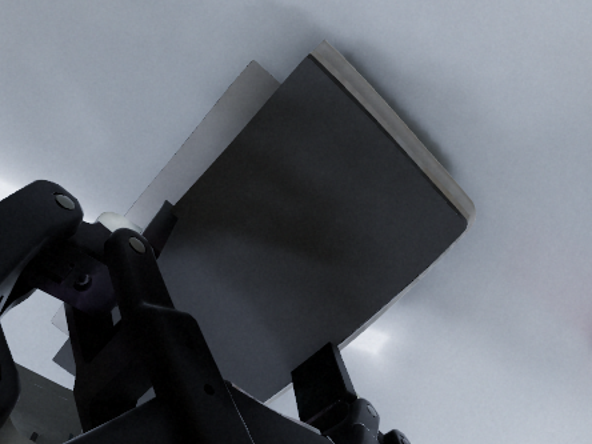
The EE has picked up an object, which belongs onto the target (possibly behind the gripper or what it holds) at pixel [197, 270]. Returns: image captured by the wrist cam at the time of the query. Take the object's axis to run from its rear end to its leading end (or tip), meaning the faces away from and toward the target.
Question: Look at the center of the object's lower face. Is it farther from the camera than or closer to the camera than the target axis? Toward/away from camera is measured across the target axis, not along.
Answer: Closer
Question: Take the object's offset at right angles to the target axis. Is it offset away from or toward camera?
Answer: Toward
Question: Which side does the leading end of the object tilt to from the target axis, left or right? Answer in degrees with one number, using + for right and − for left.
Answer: -1.2
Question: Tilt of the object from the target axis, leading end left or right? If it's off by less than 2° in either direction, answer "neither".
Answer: neither
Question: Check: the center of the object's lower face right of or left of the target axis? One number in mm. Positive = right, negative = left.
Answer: +29
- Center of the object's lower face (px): (260, 287)
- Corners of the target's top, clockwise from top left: (256, 53), (399, 194), (165, 403), (48, 323)
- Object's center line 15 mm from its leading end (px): (261, 306)
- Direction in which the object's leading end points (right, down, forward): [0.00, -0.36, 0.93]
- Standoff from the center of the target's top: 15 mm
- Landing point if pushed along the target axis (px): (259, 270)
